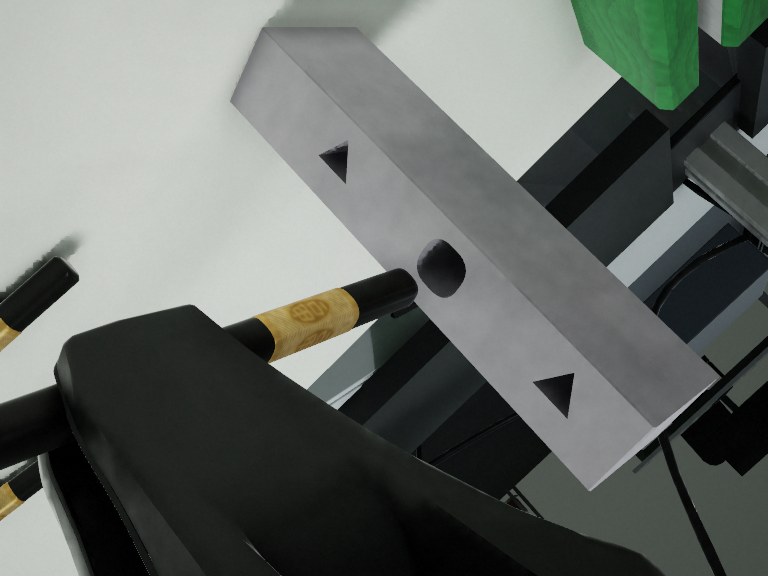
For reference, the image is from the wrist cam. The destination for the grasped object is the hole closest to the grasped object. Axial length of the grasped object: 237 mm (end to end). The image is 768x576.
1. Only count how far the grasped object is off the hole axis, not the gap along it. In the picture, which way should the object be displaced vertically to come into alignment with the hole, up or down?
Up

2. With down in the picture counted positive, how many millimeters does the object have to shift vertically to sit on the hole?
-1.0 mm

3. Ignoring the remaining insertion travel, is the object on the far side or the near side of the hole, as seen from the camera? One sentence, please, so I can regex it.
It is on the far side.

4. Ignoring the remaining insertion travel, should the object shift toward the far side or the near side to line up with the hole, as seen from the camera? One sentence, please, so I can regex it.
It should shift toward the near side.
